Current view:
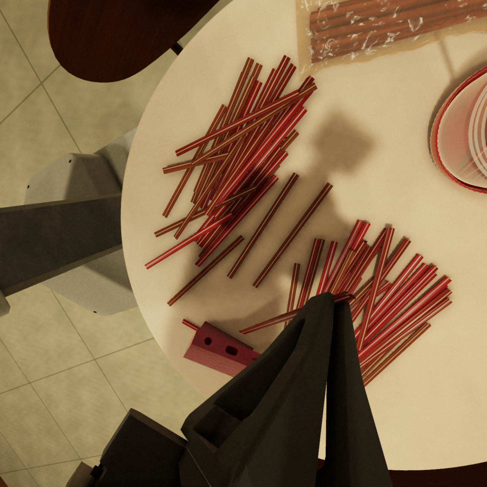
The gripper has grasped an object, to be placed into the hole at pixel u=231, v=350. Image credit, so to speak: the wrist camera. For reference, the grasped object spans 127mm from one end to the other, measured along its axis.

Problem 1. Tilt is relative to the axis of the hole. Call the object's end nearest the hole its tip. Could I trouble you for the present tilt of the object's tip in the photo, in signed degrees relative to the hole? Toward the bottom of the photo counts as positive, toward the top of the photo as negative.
-8.3°
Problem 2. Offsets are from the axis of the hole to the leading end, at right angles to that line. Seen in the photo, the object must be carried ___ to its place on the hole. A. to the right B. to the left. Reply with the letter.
B
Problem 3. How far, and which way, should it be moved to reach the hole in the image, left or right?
2.4 mm left
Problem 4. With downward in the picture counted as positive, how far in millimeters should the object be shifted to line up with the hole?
+9.5 mm
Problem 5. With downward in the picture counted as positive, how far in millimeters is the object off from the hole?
-9.5 mm
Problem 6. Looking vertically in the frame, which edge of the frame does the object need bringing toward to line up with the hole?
The bottom edge
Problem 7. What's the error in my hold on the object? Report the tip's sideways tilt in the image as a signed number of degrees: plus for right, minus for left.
-2.9°
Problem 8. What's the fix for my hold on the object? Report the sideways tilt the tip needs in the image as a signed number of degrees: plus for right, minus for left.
2.9°
